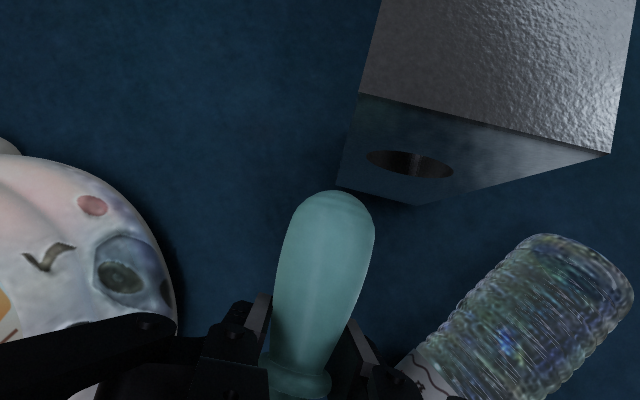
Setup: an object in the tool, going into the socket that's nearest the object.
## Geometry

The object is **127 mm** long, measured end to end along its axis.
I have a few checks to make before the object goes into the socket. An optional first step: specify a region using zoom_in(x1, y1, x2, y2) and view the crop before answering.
zoom_in(180, 40, 540, 400)
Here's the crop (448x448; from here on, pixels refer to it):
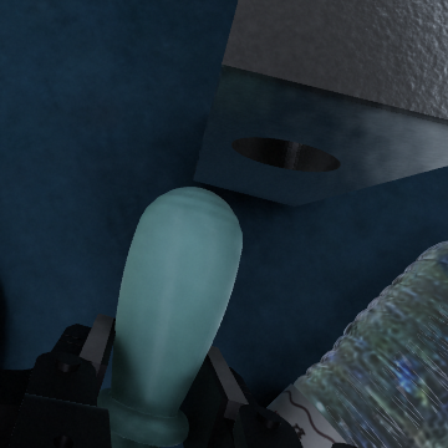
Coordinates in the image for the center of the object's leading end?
(202, 190)
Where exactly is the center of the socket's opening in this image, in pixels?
(283, 156)
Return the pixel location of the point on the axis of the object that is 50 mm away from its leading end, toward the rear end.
(158, 355)
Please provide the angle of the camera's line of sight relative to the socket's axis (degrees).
75°
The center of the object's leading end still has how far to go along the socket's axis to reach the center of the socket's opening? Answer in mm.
17 mm
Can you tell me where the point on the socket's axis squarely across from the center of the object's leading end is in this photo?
(271, 207)
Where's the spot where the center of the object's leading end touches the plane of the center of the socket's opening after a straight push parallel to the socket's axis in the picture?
(215, 139)
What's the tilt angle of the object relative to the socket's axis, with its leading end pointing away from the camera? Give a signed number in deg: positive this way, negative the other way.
9
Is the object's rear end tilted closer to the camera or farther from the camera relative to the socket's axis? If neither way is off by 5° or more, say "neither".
Closer
